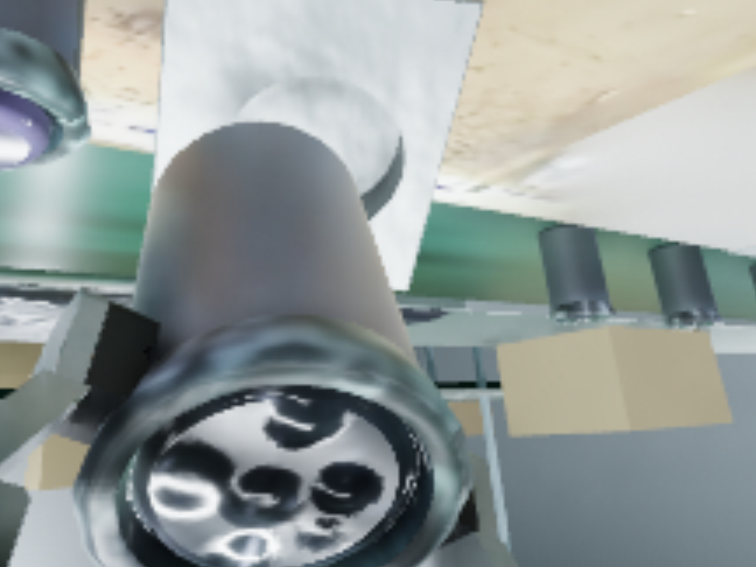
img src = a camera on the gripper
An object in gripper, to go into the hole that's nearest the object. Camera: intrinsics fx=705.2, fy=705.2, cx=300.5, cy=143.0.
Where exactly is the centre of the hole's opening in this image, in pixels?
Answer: [314, 161]

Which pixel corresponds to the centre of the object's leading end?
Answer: [255, 210]

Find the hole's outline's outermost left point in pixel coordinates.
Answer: [224, 153]

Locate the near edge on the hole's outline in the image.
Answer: [323, 76]

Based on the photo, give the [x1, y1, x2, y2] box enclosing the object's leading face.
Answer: [154, 118, 355, 291]

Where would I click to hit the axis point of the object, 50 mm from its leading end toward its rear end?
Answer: [264, 325]

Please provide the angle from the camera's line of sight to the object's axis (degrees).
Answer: 31.1°

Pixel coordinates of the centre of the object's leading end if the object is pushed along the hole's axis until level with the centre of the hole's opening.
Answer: [264, 154]

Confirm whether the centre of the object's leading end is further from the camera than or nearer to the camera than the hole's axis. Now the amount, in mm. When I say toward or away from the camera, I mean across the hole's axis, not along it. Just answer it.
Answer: nearer, 0.8 mm

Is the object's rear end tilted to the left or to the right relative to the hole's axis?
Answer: right

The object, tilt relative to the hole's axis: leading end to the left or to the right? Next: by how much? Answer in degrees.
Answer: left, 7.0°
